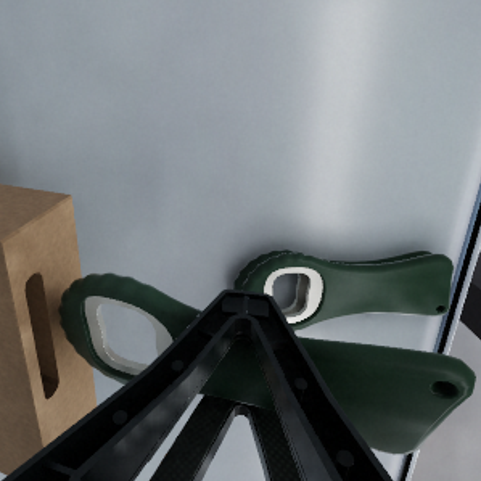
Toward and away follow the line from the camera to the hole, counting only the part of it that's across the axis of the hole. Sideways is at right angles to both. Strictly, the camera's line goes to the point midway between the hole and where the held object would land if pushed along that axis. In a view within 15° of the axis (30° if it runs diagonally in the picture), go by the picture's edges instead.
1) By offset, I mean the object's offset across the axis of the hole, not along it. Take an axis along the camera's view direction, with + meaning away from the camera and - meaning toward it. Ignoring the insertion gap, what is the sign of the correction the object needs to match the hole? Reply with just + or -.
-

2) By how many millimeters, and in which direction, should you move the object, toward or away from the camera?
3.4 mm toward the camera

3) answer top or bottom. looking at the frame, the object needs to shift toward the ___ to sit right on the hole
bottom

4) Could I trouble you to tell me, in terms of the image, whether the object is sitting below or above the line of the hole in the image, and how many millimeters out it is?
Above, 7.3 mm

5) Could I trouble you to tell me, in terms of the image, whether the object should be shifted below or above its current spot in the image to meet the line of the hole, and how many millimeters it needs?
Below, 7.3 mm

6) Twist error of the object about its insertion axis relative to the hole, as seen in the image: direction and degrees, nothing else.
counterclockwise 8°

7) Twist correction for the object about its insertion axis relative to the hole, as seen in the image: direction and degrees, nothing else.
clockwise 8°
